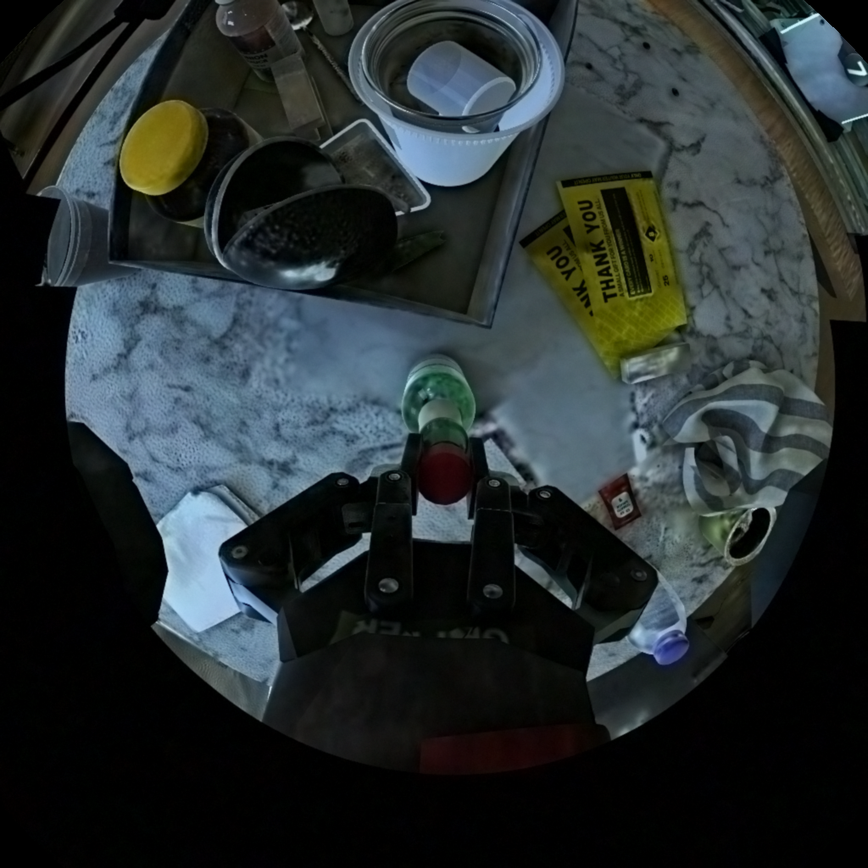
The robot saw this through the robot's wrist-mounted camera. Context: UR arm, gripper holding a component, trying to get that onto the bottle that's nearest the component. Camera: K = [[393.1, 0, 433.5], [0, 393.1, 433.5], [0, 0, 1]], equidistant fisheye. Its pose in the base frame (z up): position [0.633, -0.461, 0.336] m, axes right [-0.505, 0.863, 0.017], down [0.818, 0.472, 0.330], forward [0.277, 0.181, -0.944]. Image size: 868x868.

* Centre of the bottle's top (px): [444, 458]
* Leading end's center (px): [444, 467]
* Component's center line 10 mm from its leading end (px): [444, 475]
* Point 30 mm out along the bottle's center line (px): [448, 489]
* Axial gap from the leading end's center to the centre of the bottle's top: 1.6 mm
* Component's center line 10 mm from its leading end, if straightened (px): [445, 477]
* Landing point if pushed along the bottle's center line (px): [444, 466]
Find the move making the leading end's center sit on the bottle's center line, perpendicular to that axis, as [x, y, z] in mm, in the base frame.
[-3.2, -1.6, 0.0]
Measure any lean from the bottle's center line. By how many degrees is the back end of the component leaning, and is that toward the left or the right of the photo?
3°, toward the left.
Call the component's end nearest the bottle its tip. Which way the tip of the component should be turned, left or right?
It should be turned to the left.
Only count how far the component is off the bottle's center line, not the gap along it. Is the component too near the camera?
No
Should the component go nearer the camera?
Yes
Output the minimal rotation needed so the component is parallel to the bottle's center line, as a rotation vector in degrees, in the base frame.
[-5, 2, 0]
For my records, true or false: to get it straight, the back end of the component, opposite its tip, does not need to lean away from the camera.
False
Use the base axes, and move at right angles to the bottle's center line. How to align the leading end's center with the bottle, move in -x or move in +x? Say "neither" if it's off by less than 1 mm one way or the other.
-x
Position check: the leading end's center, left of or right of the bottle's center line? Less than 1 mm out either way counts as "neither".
neither
